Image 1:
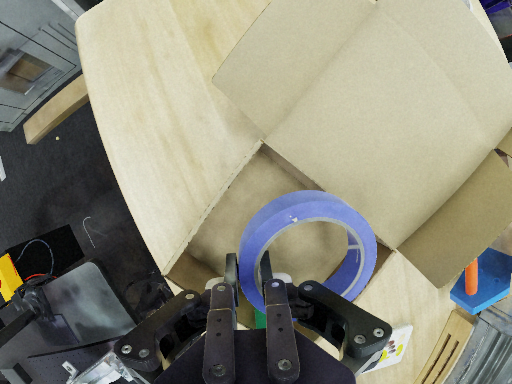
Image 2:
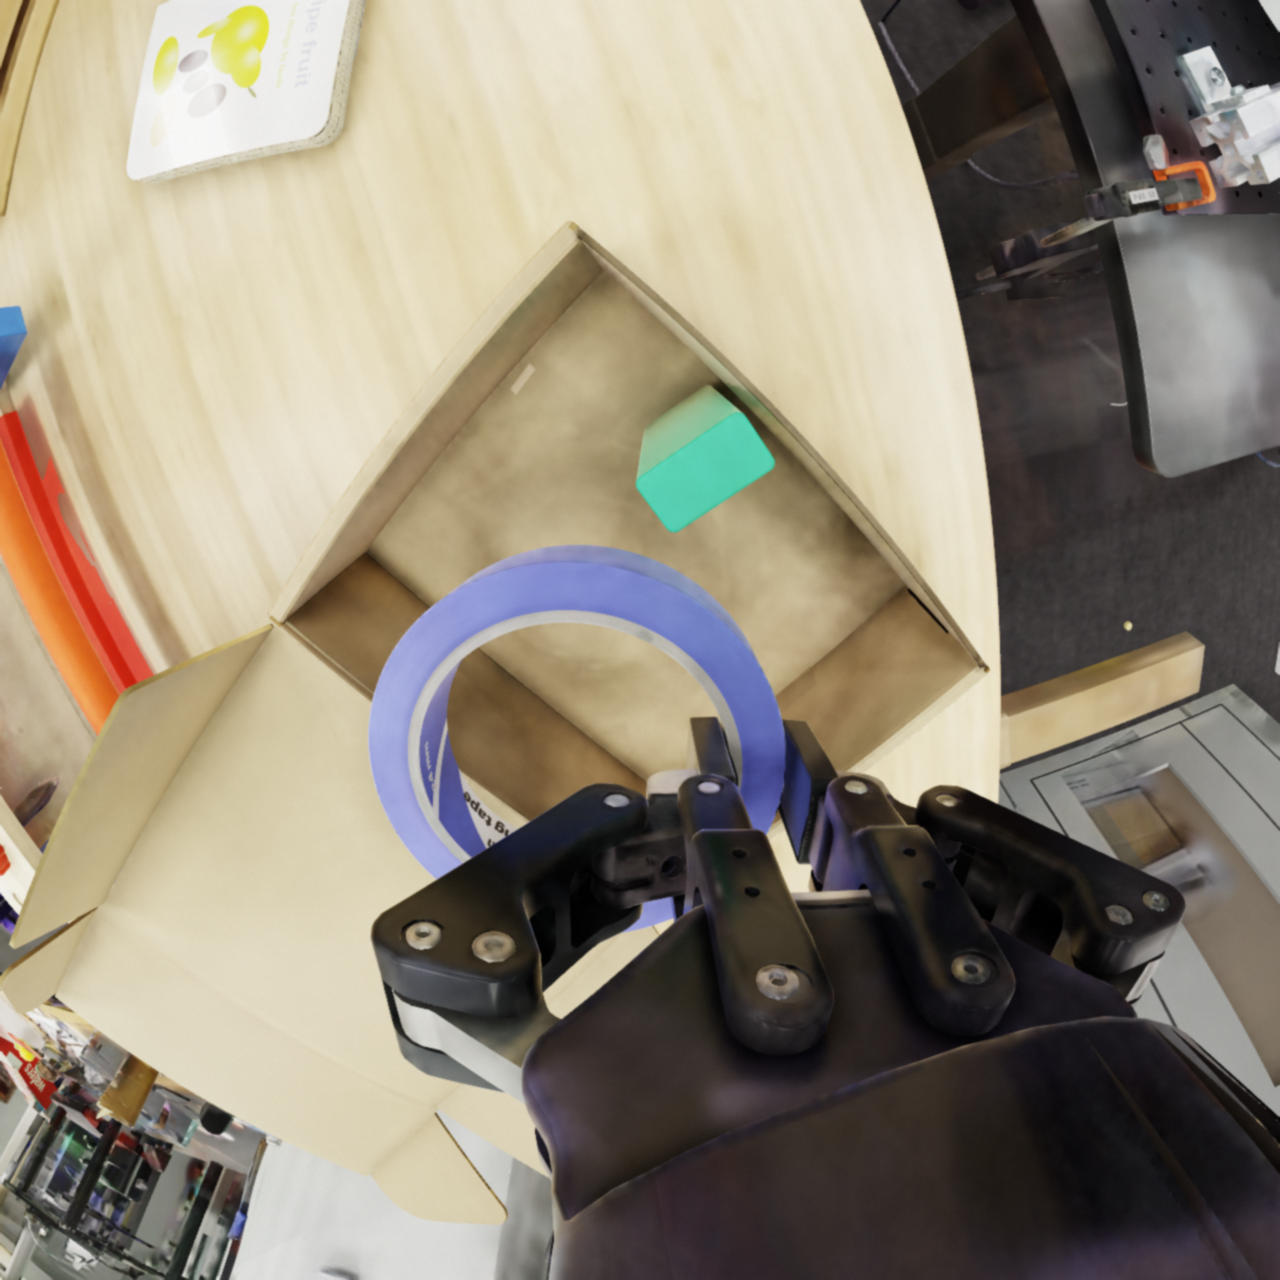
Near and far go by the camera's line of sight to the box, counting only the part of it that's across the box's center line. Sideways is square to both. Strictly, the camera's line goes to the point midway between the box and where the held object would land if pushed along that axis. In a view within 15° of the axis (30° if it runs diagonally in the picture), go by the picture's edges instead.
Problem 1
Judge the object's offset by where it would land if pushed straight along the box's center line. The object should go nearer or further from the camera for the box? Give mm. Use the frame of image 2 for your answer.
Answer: Nearer, 20.8 mm.
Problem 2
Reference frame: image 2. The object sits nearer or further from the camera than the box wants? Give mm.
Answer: Further, 20.8 mm.
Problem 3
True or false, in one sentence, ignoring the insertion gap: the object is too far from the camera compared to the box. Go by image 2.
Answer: True, it is too far from the camera.
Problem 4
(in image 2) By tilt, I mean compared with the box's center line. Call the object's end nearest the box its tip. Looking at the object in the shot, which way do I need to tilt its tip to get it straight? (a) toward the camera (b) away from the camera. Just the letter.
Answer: a
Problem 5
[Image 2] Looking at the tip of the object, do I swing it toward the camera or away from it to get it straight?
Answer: Toward
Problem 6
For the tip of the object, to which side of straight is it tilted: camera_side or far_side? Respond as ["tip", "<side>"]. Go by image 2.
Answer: ["tip", "far_side"]
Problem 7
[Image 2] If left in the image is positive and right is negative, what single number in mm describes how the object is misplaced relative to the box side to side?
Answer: +8.2 mm
